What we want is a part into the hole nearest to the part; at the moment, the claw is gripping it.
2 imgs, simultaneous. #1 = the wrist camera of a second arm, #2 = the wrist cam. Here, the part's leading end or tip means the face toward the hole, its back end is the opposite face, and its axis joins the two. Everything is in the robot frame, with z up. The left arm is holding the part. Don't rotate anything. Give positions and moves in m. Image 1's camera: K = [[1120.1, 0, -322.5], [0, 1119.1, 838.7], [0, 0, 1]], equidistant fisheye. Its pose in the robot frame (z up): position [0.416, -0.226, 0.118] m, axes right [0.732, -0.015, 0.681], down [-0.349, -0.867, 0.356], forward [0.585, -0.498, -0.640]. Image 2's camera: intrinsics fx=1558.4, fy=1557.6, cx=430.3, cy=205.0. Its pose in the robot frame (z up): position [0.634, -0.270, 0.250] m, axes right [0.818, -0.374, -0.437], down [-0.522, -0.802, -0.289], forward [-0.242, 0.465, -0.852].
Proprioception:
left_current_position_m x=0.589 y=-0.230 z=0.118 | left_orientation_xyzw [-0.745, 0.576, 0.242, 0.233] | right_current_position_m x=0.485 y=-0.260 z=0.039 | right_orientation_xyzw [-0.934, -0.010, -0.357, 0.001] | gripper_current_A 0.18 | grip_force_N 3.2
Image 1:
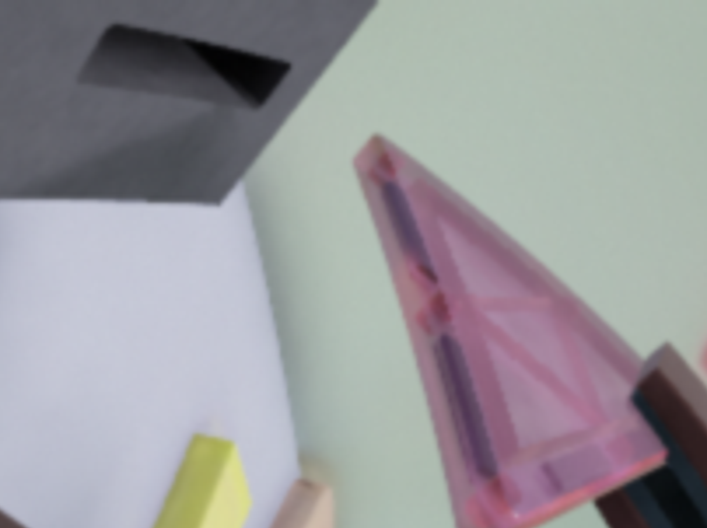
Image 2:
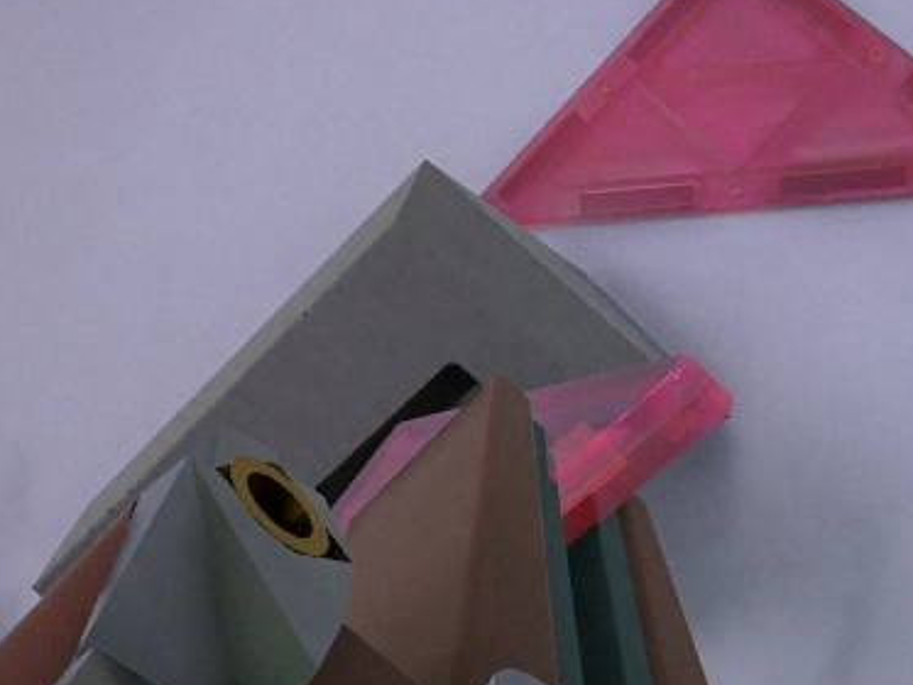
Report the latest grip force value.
3.2 N

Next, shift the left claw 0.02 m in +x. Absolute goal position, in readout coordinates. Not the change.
x=0.609 y=-0.230 z=0.118
